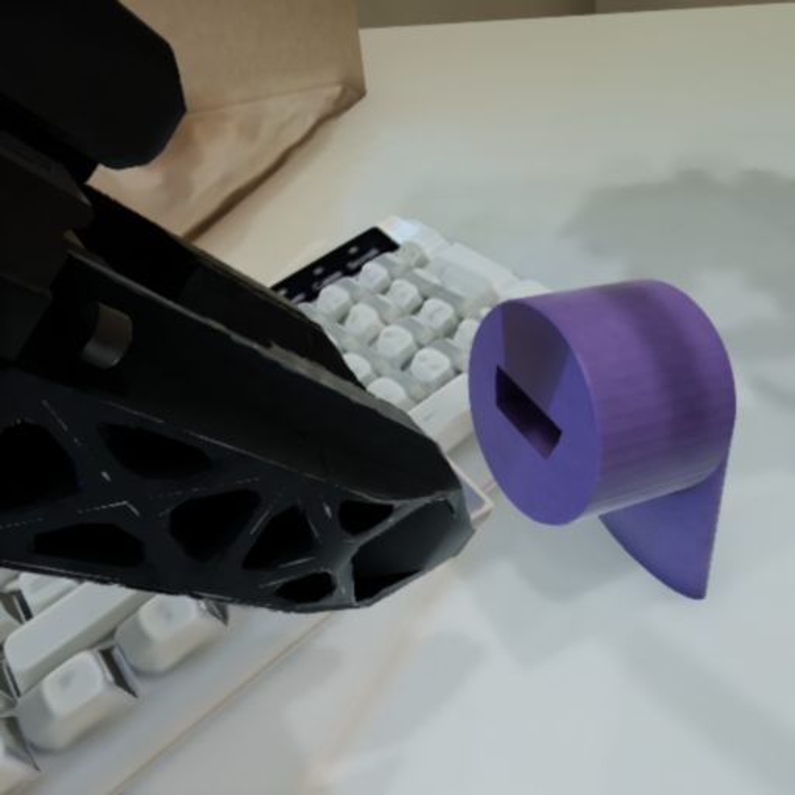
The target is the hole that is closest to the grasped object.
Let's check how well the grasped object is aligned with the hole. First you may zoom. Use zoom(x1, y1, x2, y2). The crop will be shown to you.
zoom(360, 240, 750, 630)
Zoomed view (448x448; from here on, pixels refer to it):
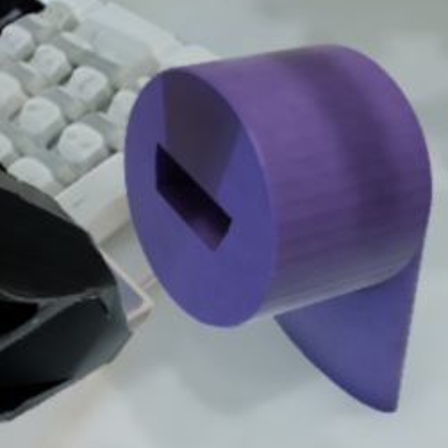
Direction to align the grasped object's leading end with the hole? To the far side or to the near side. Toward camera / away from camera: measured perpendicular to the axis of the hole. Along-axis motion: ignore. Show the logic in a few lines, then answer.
Leading end at (109,274), hole at (187,199)
Gap along the axis ≈ 23.3 mm
Pushed straight in, it lands at (233,242)
Its miss has a component of 33.1 px to the near side
Scale that way ≈ 3.14 px/mm
Offset = 33.1 / 3.14 = 10.5 mm
=> Far side
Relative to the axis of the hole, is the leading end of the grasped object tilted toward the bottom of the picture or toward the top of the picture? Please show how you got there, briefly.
Leading end at (109,274)
10 mm back along its center line: (55,304)
If it were straight, that would be at (51,289)
The difference has a component of 16.0 px toward the bottom of the picture
At about 6.68 px/mm, that's 16.0 / 6.68 = 2.4 mm
Its back end leans asin(2.4 / 10) = 14° that way, so its leading end points toward the top of the picture
=> Up
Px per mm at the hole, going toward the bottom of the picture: 5.6
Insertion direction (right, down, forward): [0.91, -0.19, 0.37]
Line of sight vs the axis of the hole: 59°
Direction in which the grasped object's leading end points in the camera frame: [0.84, -0.42, 0.33]
